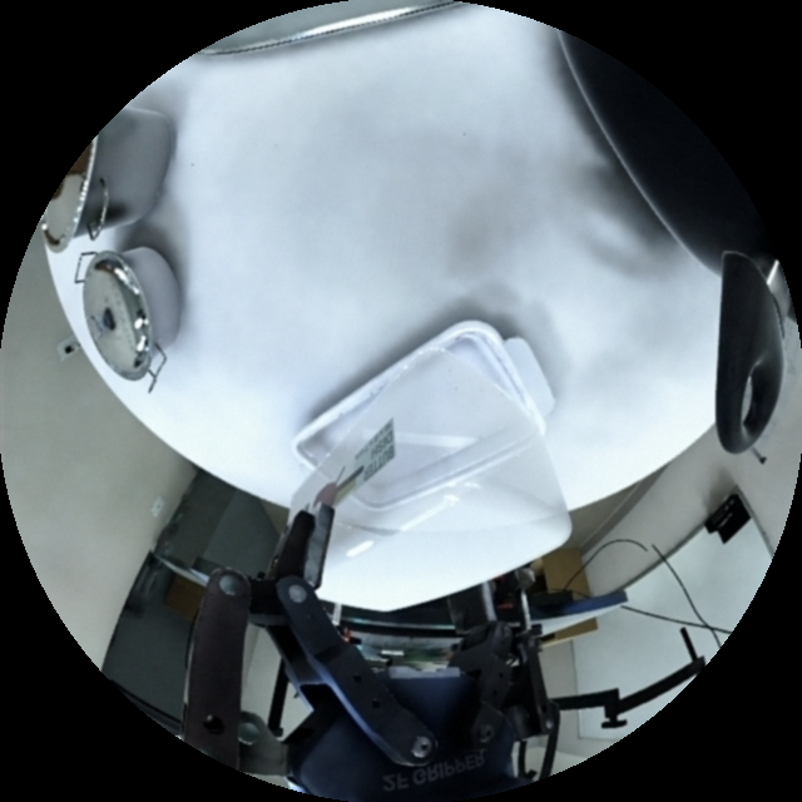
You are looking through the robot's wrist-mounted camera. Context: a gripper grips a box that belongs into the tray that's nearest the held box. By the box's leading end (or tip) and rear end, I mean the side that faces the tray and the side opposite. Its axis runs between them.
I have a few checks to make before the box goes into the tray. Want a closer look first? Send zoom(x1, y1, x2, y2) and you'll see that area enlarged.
zoom(210, 260, 710, 760)
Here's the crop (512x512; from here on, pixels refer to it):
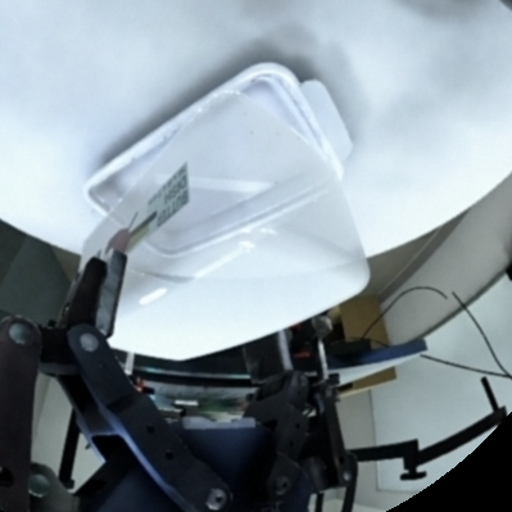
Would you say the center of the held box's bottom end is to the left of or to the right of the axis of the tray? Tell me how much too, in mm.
left, 4 mm
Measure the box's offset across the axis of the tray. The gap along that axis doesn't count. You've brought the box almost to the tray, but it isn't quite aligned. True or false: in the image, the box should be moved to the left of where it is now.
False
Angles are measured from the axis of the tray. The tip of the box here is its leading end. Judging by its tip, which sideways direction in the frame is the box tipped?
Left
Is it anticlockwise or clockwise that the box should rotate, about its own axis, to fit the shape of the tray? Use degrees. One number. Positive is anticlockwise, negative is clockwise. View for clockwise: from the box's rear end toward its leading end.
-13.8
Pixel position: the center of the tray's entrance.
(206, 190)
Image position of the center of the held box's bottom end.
(197, 221)
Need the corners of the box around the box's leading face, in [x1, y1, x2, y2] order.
[78, 74, 347, 288]
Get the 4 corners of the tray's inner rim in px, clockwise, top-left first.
(81, 193), (276, 64), (342, 180), (166, 258)
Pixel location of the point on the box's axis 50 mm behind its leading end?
(198, 304)
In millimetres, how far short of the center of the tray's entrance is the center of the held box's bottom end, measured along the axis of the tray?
25 mm
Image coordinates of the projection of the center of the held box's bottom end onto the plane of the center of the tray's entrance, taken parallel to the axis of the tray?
(199, 191)
